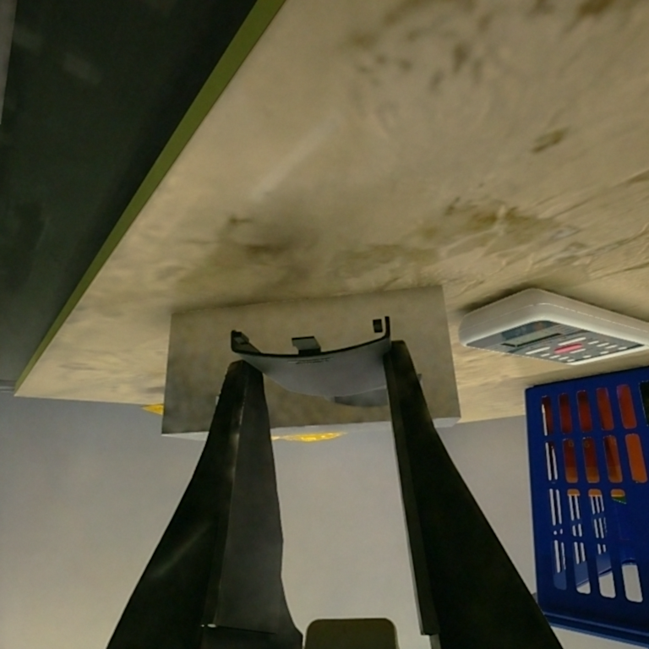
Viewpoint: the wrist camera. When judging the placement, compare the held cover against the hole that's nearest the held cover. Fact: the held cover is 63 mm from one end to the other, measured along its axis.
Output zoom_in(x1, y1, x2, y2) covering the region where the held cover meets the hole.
zoom_in(230, 230, 490, 490)
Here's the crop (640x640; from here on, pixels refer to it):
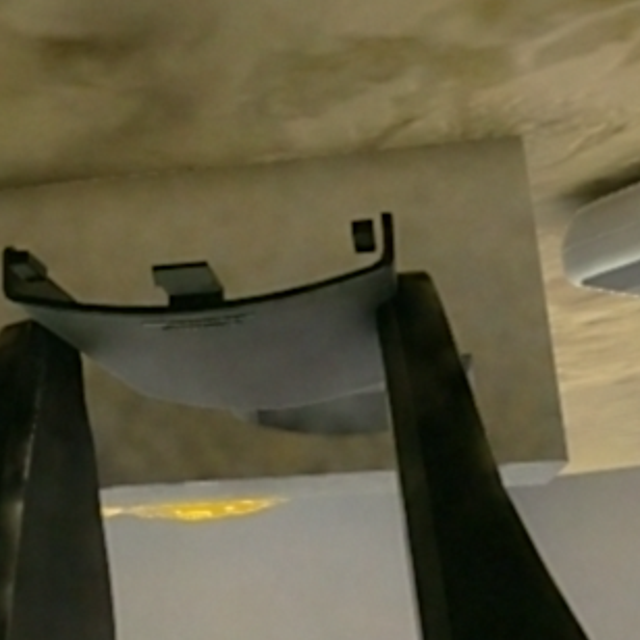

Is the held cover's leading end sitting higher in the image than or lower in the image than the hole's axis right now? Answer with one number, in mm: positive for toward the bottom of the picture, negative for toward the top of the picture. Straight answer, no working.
2

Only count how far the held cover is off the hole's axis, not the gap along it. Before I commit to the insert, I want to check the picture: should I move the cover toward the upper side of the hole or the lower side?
Move it toward the upper side in the picture.

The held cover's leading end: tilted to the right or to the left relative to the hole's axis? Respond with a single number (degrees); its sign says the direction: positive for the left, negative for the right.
1

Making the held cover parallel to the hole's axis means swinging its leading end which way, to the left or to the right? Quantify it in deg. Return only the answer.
1° right
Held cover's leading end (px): [270, 381]
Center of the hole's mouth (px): [350, 398]
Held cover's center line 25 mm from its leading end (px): [243, 344]
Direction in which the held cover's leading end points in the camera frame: [0.16, 0.32, 0.93]
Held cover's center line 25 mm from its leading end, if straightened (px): [239, 344]
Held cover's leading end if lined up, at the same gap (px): [334, 362]
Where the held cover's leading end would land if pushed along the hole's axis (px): [296, 414]
